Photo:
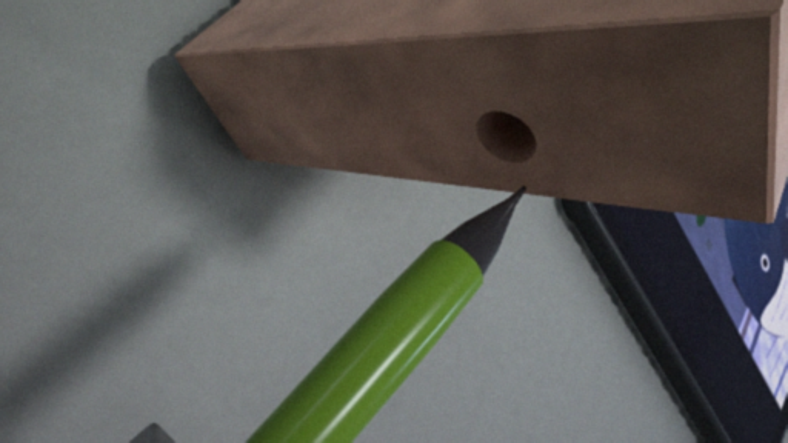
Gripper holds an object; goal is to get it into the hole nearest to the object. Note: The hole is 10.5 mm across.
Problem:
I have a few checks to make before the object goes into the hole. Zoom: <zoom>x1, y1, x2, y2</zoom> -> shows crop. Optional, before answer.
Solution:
<zoom>320, 0, 690, 370</zoom>
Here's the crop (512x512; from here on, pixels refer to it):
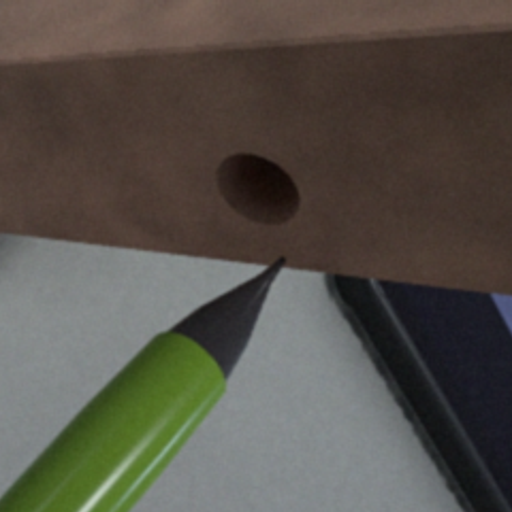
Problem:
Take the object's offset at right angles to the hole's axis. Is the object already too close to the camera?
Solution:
No
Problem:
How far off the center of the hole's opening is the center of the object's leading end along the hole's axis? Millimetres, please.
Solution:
4 mm
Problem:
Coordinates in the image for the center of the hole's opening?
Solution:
[257, 190]
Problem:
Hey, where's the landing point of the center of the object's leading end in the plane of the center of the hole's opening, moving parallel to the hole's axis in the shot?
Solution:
[298, 234]
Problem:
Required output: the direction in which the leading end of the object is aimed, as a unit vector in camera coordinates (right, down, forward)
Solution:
[0.63, -0.62, 0.48]
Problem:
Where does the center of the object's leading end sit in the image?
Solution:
[282, 259]
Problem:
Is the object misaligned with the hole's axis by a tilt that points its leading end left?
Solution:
No
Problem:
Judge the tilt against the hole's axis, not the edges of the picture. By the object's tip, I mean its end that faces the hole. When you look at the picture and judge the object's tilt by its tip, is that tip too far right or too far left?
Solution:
The tip is too far right.
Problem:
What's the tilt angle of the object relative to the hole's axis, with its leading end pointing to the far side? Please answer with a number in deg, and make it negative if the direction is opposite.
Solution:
1
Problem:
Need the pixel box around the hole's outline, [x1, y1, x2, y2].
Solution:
[216, 153, 299, 224]
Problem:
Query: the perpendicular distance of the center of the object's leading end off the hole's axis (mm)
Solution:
7
